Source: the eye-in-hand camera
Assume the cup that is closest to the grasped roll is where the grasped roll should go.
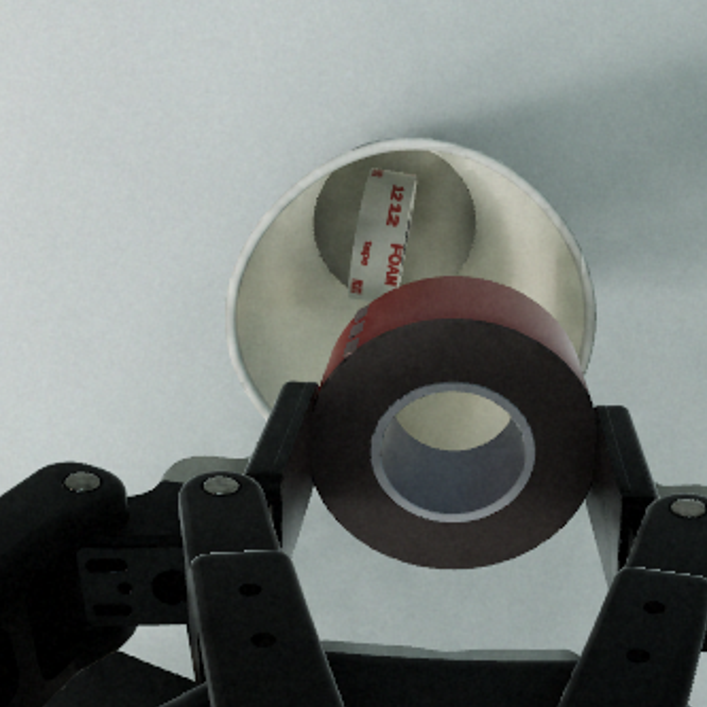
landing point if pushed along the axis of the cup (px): [439, 346]
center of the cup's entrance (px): [413, 324]

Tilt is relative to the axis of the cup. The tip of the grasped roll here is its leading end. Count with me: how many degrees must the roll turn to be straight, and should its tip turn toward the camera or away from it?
2 degrees, away from the camera.

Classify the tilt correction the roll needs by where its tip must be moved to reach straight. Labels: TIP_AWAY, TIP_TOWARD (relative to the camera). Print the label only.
TIP_AWAY
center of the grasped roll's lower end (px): [452, 395]

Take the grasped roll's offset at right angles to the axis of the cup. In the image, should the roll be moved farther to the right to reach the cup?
No
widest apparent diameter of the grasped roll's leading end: 258 px
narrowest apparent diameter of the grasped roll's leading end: 228 px

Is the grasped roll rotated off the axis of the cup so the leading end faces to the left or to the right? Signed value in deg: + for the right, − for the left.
6

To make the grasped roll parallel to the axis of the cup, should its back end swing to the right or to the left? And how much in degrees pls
6° right

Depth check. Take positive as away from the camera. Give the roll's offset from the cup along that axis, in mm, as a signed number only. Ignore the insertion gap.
+6.9

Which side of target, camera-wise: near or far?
Far.
